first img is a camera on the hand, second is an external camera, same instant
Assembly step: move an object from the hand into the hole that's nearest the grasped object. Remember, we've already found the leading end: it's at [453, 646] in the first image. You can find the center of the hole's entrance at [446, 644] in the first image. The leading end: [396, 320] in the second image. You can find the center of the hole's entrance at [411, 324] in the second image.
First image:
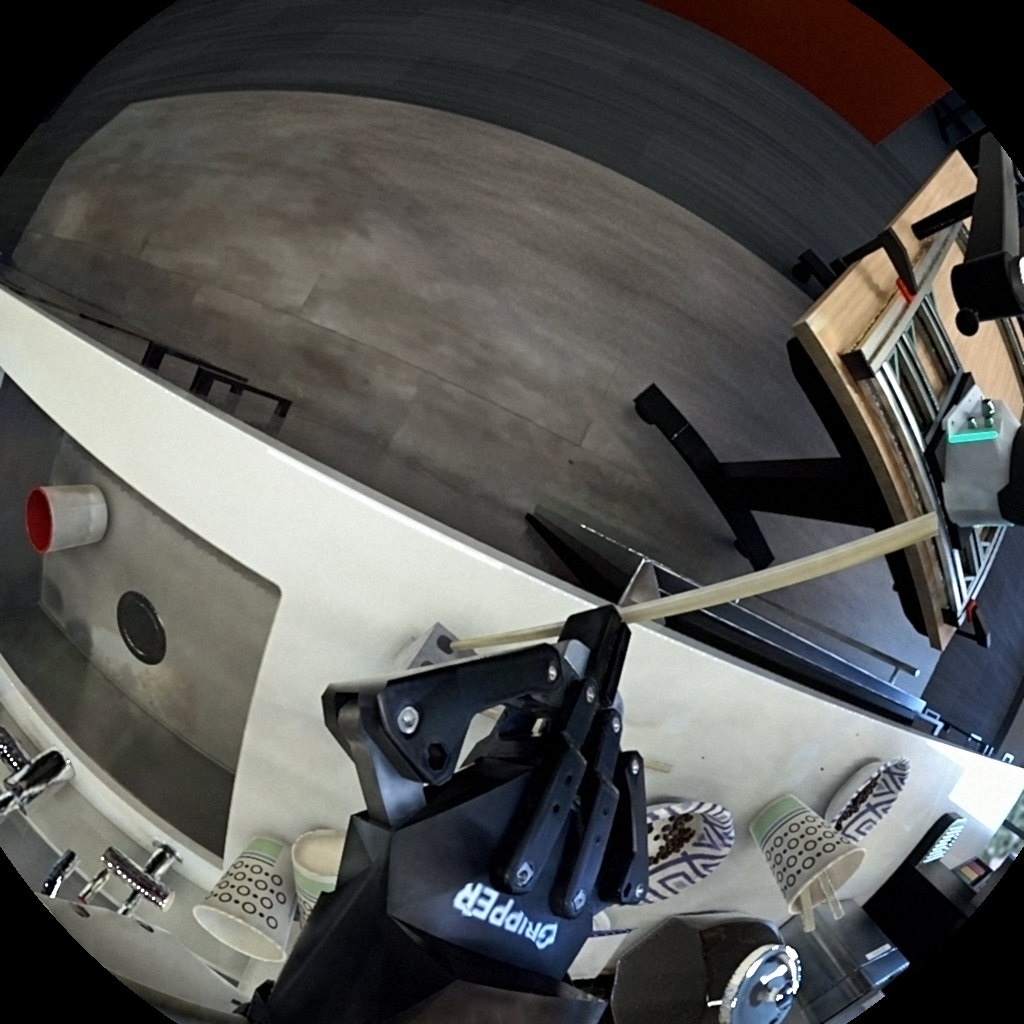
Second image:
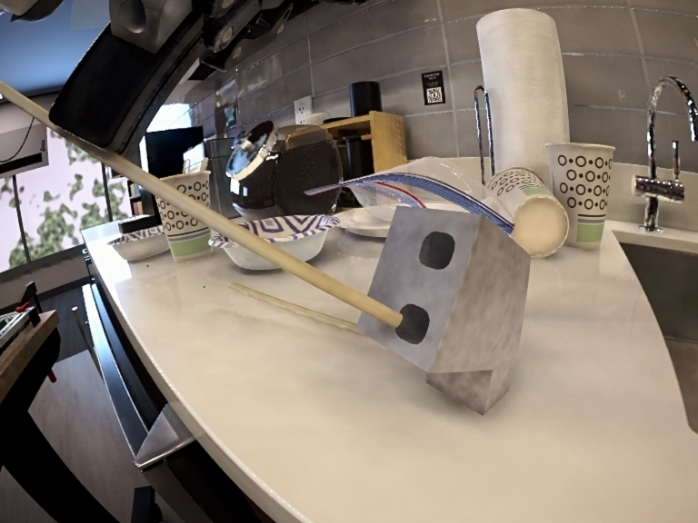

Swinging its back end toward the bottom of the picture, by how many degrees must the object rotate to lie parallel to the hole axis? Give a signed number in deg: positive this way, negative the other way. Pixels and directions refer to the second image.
15
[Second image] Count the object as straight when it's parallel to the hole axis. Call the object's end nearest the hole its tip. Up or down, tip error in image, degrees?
Down 15°
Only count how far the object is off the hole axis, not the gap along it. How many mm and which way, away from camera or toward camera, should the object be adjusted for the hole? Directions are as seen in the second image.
3.6 mm toward the camera.
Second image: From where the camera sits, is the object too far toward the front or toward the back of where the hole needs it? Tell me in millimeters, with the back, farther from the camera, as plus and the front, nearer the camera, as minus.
+3.6 mm
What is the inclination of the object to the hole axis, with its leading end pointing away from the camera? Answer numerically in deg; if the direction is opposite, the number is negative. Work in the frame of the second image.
-13
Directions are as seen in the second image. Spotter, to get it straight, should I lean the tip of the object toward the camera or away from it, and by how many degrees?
Away from the camera, 13°
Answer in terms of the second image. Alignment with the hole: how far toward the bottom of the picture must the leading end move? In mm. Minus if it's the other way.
0.4
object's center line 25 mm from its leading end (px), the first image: [485, 641]
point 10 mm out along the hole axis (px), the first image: [455, 636]
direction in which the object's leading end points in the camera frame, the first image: [-0.72, 0.31, 0.62]
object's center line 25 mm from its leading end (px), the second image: [317, 278]
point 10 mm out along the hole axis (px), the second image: [386, 319]
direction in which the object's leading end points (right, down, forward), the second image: [0.81, 0.48, 0.35]
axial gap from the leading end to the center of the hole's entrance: 2.4 mm
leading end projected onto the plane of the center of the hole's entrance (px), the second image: [402, 321]
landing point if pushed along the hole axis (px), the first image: [451, 648]
